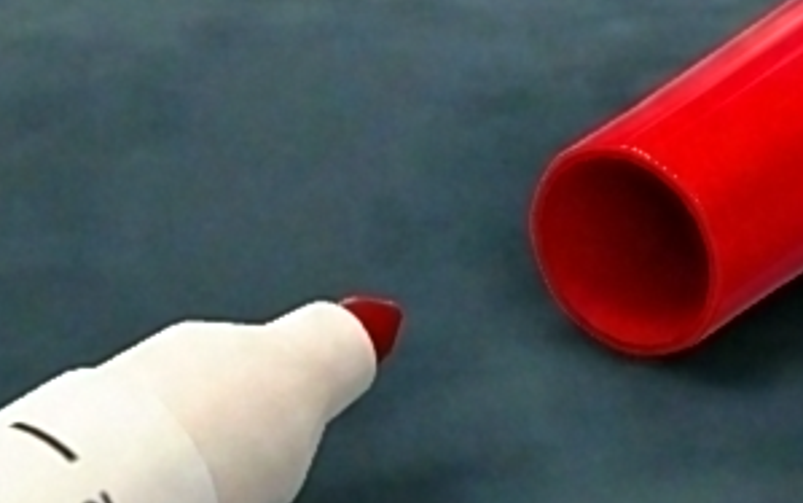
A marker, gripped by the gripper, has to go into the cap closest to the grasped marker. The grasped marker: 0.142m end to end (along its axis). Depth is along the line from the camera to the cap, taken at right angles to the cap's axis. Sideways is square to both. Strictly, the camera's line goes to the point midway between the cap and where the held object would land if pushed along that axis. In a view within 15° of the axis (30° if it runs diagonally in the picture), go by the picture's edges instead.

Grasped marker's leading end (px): (392,313)
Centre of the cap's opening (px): (624,251)
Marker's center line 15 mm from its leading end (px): (244,407)
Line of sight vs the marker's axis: 45°
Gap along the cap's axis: 18.5 mm
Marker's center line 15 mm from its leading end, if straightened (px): (243,407)
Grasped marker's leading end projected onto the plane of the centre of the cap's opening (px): (558,208)
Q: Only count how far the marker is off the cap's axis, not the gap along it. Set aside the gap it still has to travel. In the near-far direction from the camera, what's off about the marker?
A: It's too far from the camera.
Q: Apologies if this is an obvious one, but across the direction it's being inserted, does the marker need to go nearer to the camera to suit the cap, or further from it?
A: nearer
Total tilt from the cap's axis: 0°
